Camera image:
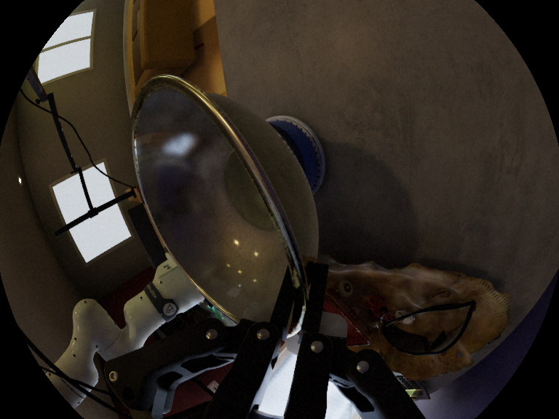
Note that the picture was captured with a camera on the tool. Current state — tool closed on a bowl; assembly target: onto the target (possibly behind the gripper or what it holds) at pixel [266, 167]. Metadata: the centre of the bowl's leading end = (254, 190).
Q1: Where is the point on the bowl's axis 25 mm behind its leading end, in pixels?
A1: (233, 201)
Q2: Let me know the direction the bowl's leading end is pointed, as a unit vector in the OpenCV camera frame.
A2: [0.60, -0.43, 0.68]
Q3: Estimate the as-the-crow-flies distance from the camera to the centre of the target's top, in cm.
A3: 20.8 cm
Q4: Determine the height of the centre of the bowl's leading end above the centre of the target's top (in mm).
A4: 35
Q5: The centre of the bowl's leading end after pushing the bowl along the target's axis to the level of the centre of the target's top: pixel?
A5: (278, 178)
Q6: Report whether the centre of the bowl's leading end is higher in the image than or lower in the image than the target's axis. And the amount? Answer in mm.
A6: 15 mm lower
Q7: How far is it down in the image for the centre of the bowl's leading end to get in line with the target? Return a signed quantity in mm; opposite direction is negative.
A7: -15
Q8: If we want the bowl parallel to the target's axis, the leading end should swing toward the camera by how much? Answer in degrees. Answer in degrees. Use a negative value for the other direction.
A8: 0
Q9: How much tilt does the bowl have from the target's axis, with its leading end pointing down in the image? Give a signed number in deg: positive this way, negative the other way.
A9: -1
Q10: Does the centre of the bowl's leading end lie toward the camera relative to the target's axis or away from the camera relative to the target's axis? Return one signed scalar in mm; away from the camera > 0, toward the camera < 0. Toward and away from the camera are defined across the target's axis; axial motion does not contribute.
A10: -8
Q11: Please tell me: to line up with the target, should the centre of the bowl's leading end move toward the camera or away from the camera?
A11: away
